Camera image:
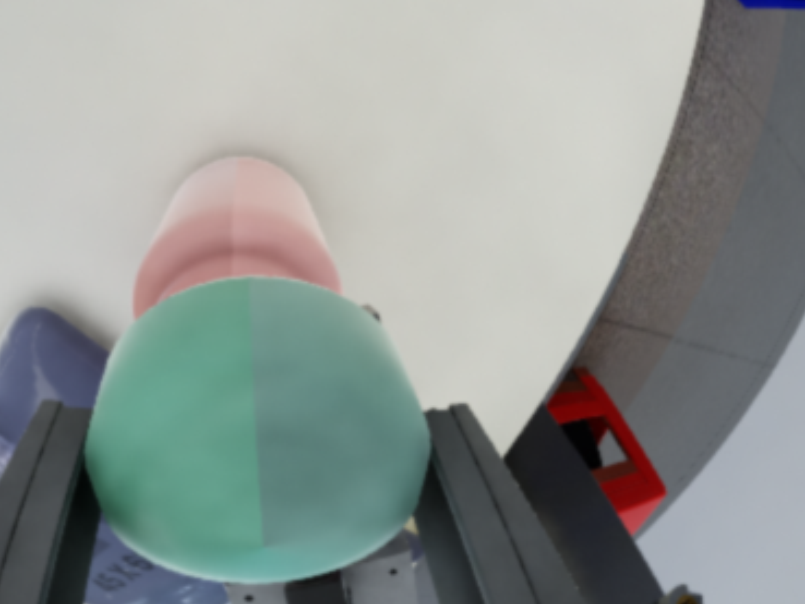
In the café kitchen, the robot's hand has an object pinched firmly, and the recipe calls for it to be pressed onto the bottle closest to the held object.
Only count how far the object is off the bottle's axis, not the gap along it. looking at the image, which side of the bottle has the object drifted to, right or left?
right

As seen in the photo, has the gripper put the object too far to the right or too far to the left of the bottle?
It has put it too far to the right.

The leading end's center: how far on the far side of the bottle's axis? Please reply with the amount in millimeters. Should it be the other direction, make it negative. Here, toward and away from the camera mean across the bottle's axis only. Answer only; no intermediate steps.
-8.6

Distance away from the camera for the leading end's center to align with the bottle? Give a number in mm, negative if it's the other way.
8.6
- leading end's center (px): (255, 401)
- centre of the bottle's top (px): (236, 351)
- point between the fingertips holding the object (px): (256, 416)
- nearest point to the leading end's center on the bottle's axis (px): (235, 425)
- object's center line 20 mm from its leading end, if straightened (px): (258, 463)
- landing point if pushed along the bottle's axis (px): (252, 328)
